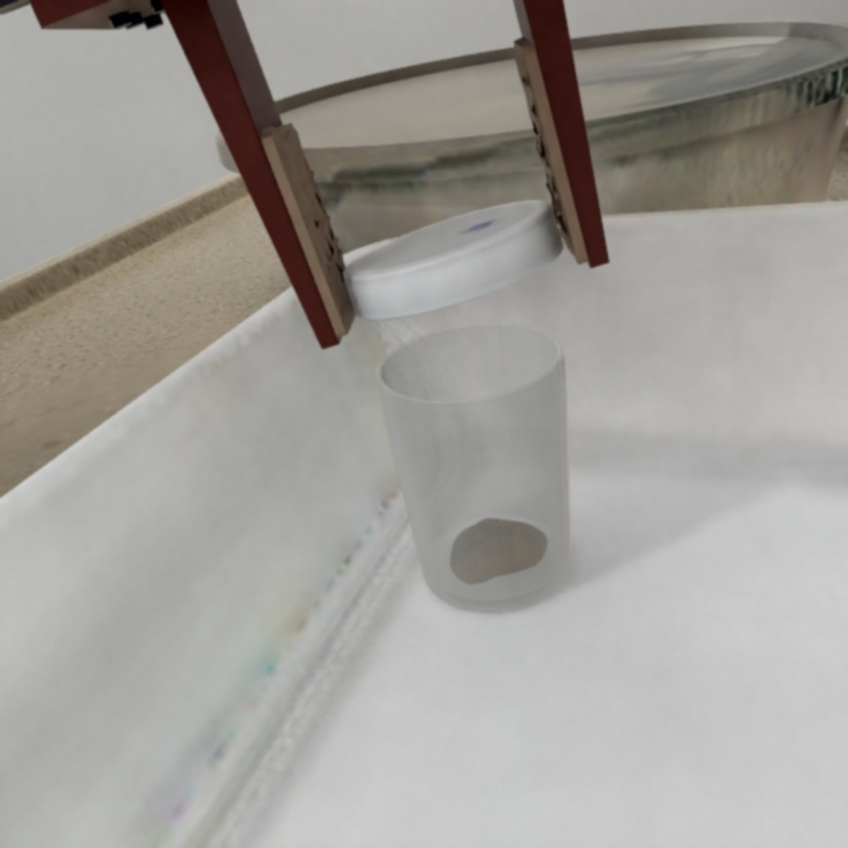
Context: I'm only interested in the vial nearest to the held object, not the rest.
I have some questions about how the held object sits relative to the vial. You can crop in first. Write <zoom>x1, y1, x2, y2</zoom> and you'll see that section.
<zoom>320, 140, 680, 500</zoom>
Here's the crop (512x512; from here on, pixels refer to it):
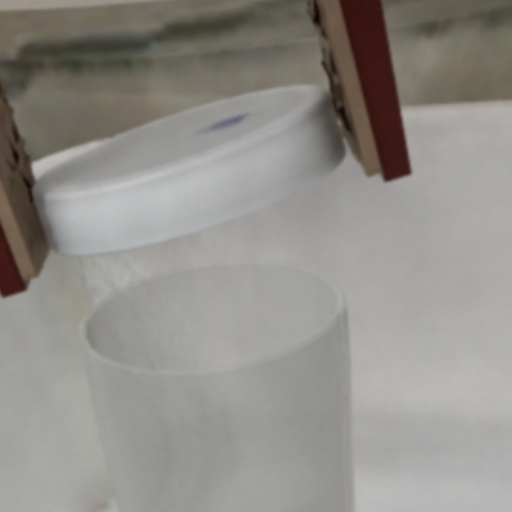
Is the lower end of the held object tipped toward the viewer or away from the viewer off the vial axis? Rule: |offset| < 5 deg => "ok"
toward
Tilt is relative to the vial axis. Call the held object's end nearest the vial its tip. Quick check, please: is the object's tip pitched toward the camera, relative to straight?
Yes
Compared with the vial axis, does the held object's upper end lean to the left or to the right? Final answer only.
left
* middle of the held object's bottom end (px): (195, 197)
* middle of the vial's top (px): (210, 310)
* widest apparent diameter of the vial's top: 269 px
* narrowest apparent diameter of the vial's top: 108 px
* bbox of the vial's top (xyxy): [78, 258, 346, 372]
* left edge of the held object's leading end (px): (50, 244)
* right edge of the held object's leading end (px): (345, 149)
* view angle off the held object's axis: 78 deg
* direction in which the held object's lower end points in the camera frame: [0.31, 0.89, 0.34]
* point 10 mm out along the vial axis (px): (201, 247)
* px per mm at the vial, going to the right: 6.8
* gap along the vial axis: 17.5 mm
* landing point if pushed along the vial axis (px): (211, 310)
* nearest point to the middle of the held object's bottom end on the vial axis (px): (195, 197)
